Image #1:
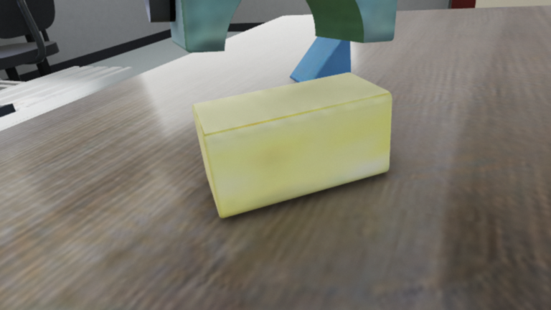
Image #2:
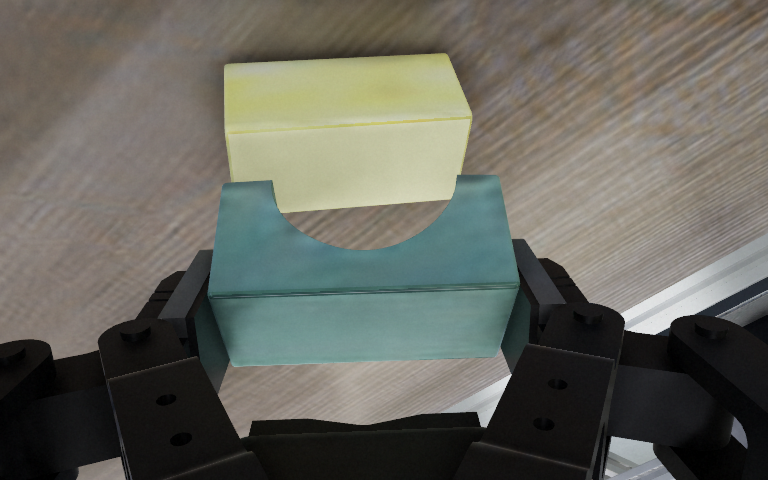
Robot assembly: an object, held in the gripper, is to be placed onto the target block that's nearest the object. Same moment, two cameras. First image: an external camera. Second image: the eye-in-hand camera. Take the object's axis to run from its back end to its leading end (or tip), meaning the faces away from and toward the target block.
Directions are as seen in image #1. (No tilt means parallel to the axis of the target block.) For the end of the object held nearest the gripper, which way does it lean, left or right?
right

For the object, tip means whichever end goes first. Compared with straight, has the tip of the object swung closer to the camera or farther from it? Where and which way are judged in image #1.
closer
